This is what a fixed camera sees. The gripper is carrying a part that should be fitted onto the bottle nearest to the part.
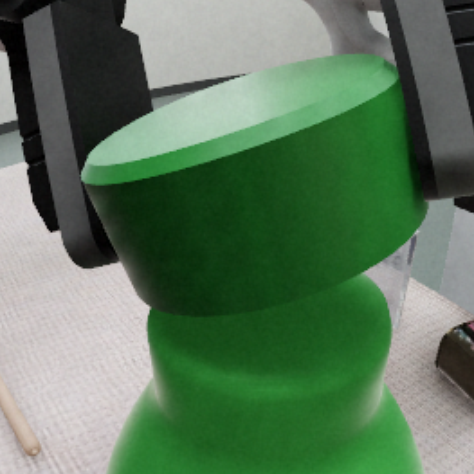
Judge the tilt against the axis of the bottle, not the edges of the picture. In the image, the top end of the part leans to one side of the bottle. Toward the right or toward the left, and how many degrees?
Toward the left, 18°
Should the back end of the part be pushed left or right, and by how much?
Right, 18°
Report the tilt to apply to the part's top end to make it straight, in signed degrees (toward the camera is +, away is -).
+2°
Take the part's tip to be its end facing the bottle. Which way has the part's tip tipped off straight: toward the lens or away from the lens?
Toward the lens, by 2°.
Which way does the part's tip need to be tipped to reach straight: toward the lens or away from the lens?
Away from the lens, by 2°.
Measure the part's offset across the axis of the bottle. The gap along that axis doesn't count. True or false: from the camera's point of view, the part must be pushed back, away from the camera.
False
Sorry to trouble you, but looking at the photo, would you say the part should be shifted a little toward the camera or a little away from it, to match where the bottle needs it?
toward
